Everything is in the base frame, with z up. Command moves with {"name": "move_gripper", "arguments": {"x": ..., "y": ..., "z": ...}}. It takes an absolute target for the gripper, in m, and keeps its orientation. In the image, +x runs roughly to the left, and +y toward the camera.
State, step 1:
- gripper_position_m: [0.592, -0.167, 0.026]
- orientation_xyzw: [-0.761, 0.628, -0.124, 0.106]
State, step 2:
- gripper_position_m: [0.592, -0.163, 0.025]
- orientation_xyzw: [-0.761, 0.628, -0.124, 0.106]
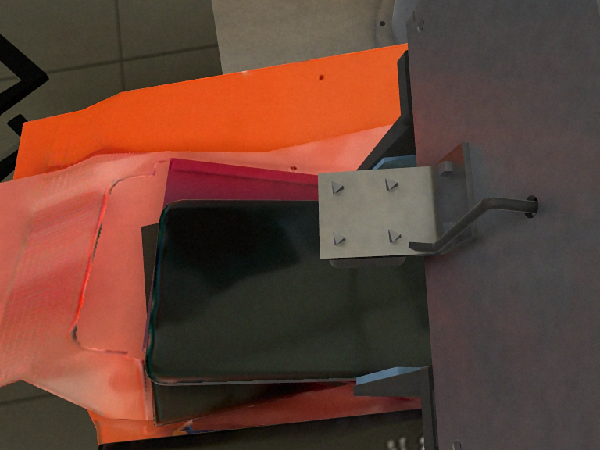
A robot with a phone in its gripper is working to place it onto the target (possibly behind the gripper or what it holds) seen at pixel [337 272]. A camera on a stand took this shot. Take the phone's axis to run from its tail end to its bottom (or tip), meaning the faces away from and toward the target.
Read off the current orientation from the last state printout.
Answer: [-0.761, 0.628, -0.124, 0.106]
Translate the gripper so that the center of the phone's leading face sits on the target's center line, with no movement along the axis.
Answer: {"name": "move_gripper", "arguments": {"x": 0.591, "y": -0.172, "z": 0.025}}
